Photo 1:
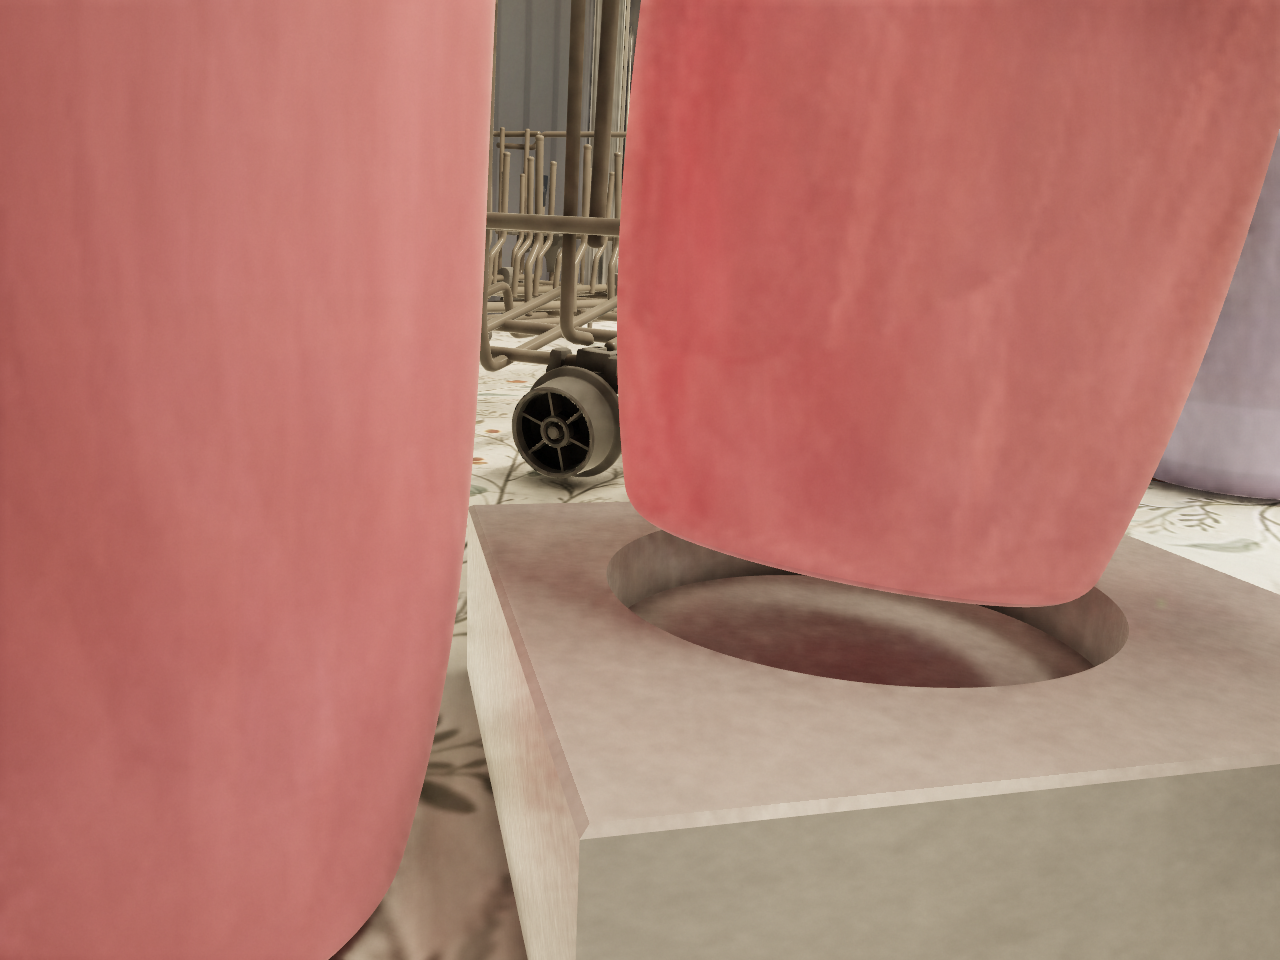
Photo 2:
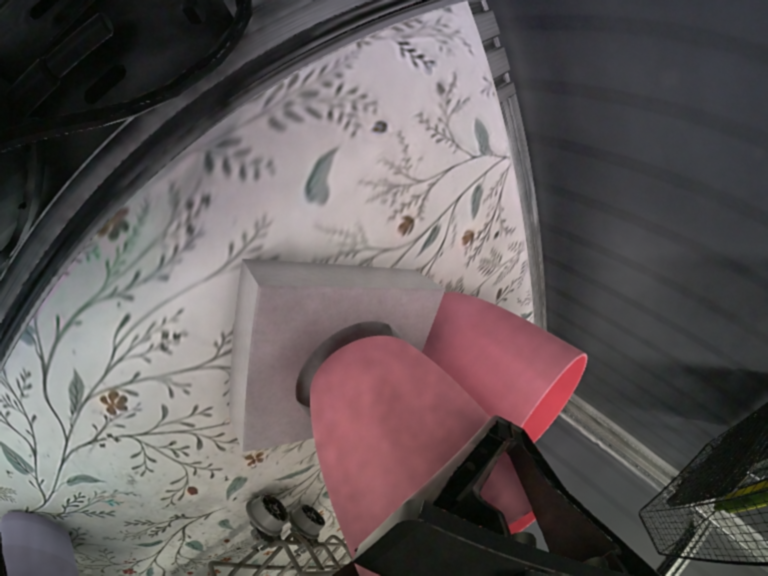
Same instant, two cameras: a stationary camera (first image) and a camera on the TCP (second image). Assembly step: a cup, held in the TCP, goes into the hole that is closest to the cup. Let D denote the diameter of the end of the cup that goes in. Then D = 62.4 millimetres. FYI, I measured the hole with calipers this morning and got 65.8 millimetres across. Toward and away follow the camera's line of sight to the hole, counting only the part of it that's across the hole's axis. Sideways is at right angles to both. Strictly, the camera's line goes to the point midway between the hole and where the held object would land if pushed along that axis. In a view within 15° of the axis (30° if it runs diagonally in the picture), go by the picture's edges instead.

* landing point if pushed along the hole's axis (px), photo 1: [842, 587]
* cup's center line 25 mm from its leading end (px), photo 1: [883, 360]
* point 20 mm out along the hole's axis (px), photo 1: [868, 432]
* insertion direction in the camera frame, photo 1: [-0.04, 0.97, 0.22]
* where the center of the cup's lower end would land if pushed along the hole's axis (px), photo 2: [358, 371]
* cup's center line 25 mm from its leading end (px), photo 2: [383, 412]
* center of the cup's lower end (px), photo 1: [845, 552]

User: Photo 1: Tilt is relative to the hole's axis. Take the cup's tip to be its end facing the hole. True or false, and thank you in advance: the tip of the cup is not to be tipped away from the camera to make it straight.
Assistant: False

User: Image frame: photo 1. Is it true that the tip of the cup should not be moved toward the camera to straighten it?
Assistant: Yes

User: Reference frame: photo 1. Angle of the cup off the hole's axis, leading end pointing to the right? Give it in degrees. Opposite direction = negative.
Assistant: -5.4

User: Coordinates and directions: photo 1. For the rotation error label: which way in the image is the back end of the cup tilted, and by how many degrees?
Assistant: Right, 5.4°
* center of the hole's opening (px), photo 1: [854, 581]
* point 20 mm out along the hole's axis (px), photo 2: [374, 399]

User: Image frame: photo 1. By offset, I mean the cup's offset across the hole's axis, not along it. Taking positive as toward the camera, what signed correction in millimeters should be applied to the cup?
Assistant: -3 mm

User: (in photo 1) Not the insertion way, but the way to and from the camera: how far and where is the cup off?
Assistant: 3 mm too close to the camera
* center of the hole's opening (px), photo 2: [353, 375]
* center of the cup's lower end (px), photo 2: [363, 377]
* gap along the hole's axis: 5 mm

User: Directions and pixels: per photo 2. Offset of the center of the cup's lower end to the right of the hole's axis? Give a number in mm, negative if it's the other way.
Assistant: 3

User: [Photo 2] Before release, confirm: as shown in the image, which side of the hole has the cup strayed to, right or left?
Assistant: Right
